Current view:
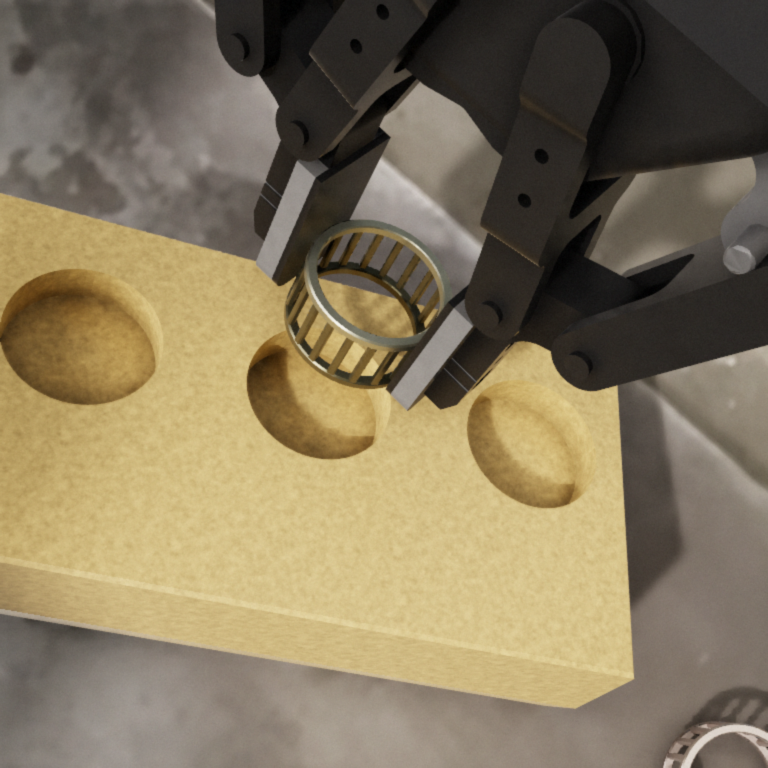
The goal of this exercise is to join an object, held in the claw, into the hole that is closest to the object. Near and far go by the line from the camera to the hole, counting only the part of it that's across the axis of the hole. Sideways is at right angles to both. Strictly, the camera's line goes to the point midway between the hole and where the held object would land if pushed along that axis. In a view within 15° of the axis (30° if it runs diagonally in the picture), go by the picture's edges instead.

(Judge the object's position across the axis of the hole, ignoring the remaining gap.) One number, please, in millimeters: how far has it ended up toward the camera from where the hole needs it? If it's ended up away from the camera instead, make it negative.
-9.1 mm
